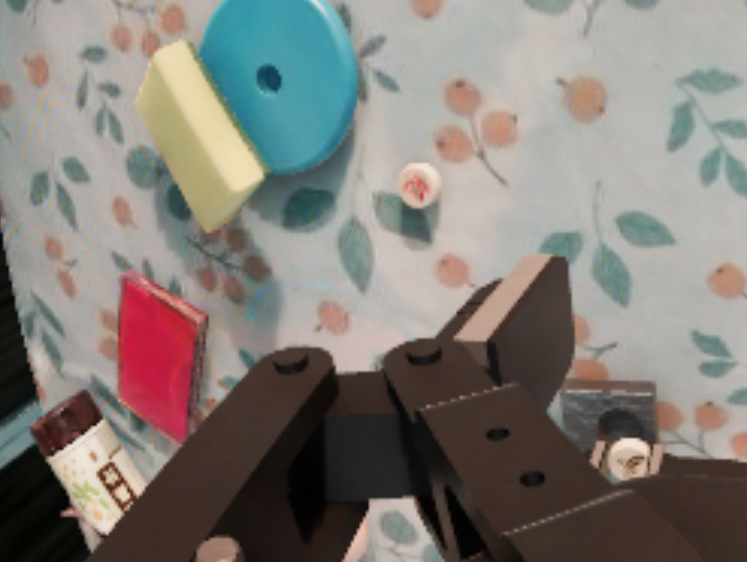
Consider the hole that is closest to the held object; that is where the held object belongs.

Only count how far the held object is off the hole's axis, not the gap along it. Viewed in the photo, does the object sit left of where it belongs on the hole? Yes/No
No
